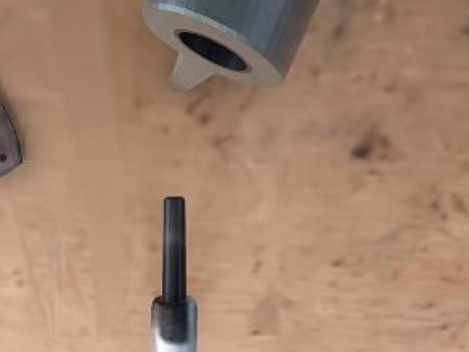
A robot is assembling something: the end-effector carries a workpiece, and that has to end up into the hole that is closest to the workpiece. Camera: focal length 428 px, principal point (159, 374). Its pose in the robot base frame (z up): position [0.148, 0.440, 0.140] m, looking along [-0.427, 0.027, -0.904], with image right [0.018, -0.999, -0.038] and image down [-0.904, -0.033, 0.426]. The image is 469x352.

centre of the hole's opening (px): (213, 52)
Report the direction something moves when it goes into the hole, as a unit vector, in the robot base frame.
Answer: [0.93, -0.36, 0.00]
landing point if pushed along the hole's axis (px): (229, 55)
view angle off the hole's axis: 78 degrees
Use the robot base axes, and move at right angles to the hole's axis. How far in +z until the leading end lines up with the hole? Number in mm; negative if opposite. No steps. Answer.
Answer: -3
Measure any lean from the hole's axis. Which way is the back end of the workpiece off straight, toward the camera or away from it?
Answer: Toward the camera, by 3°.
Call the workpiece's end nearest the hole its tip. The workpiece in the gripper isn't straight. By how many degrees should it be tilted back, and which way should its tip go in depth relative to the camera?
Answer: 3°, tip toward the camera
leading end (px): (174, 196)
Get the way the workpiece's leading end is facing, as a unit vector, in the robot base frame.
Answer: [1.00, 0.03, -0.04]
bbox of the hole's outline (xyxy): [178, 32, 246, 70]
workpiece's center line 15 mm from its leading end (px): (174, 280)
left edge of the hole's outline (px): (178, 35)
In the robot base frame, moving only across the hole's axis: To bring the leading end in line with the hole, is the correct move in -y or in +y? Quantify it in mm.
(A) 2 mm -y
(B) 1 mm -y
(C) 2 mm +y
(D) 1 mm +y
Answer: C
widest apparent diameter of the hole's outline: 76 px
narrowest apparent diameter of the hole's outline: 20 px
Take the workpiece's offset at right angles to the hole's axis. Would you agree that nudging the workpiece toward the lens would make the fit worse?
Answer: Yes
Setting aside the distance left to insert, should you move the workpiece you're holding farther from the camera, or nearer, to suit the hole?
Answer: Farther
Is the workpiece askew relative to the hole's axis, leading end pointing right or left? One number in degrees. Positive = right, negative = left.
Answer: -23
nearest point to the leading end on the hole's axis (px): (161, 189)
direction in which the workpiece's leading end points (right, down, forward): [-0.01, -0.92, -0.39]
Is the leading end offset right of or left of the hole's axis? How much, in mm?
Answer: right, 3 mm
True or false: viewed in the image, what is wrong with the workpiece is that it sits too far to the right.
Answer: True
